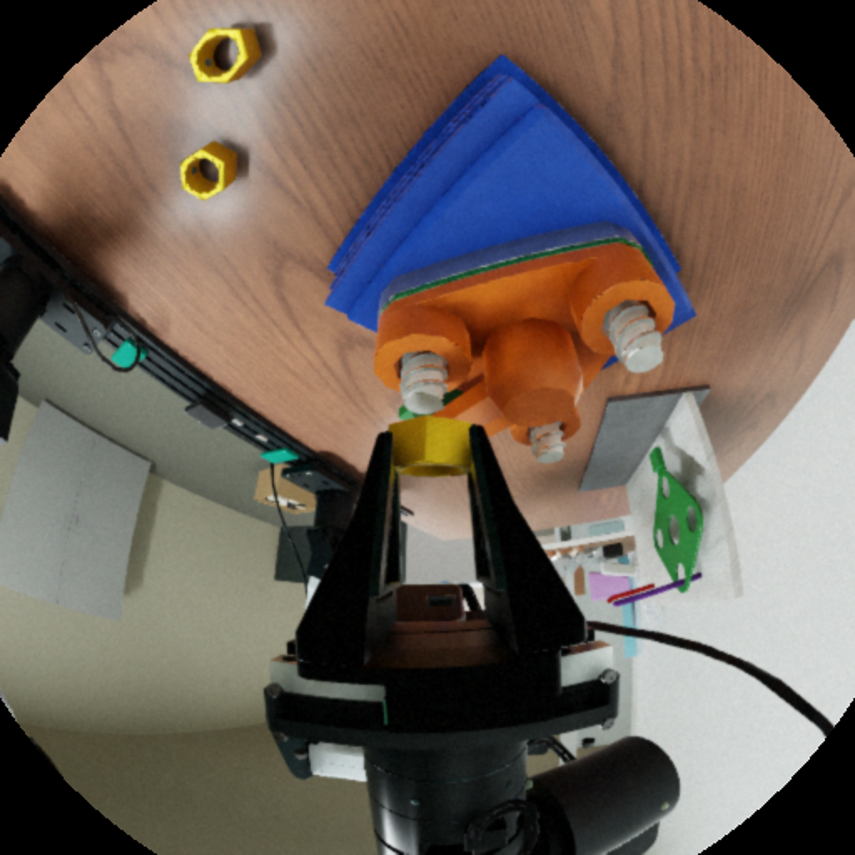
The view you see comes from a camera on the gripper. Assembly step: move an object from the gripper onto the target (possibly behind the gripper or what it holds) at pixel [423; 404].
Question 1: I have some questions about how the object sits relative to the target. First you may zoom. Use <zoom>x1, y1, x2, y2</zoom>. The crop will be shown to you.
<zoom>370, 330, 540, 500</zoom>
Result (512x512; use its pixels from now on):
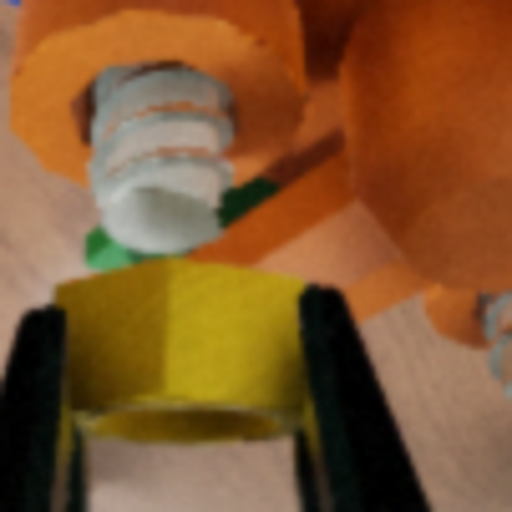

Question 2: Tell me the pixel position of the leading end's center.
[185, 299]

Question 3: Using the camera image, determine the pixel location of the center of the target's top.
[160, 223]

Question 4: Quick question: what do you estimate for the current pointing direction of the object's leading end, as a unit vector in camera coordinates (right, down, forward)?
[0.01, -0.95, 0.30]

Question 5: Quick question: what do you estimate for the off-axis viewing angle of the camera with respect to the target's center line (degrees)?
57

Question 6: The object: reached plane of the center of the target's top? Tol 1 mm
No

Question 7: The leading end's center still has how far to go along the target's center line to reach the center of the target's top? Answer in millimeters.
13.8 mm

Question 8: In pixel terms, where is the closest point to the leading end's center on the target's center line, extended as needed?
[158, 314]

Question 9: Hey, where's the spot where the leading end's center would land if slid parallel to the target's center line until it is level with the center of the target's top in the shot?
[185, 207]

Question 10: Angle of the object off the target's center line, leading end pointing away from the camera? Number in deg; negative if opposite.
-12

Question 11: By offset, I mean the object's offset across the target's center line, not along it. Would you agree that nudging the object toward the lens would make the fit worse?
Yes
